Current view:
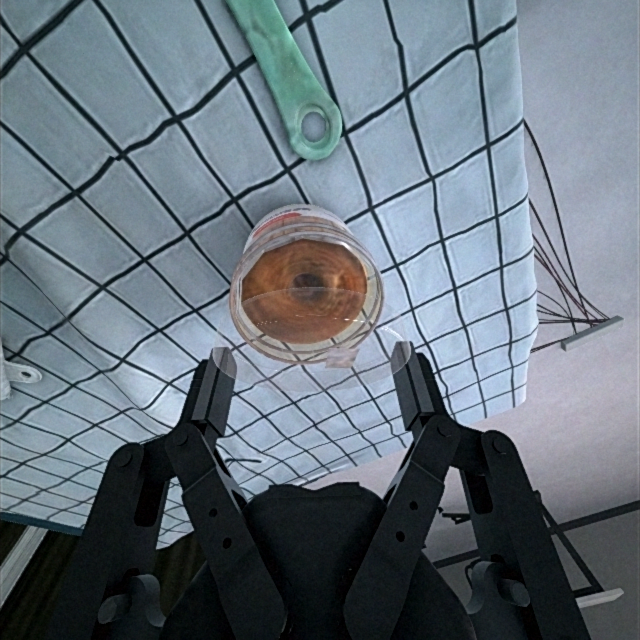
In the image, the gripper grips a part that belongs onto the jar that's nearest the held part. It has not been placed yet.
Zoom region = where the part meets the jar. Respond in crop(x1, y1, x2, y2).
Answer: crop(150, 170, 450, 470)
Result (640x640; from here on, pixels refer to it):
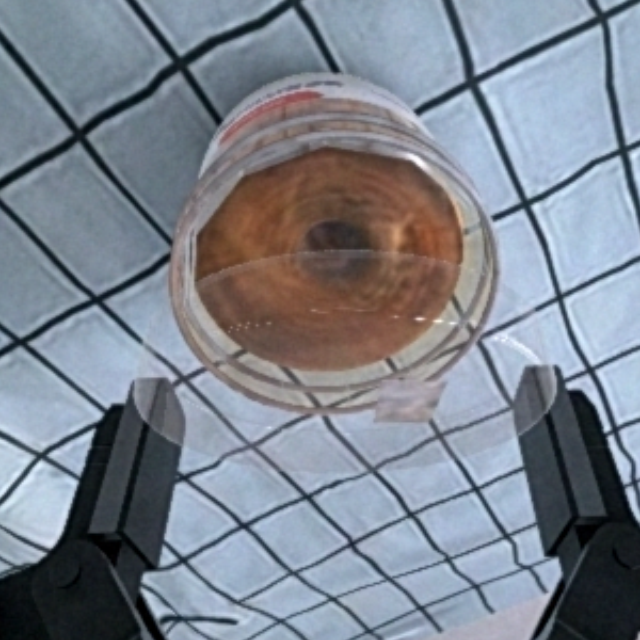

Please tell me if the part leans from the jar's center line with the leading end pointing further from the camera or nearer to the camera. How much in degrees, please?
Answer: 23.3 degrees nearer

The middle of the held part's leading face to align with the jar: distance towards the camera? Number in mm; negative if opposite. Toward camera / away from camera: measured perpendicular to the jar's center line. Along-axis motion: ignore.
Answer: 3.5

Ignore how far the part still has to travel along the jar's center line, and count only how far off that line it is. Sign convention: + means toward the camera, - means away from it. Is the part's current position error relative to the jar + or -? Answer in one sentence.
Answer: The error is -.

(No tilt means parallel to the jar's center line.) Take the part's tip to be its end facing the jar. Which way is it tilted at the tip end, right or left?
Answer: right

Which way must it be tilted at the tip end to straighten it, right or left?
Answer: left

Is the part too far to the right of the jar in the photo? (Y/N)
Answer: N

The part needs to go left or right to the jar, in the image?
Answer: Right

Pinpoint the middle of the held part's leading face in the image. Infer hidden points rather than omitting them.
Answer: [347, 368]

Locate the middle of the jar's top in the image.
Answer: [340, 297]

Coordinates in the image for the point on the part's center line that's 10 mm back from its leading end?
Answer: [347, 410]

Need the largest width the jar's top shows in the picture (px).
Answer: 335

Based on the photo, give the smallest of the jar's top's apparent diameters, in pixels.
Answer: 282

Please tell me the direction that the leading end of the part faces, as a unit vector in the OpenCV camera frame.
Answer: [-0.03, -0.86, 0.51]

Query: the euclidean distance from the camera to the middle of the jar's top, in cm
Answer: 14.1 cm

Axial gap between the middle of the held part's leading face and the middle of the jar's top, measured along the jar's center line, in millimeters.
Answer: 23.0 mm

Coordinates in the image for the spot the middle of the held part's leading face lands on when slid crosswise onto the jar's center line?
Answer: [350, 355]

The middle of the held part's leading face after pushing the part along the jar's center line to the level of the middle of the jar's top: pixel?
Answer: [338, 310]
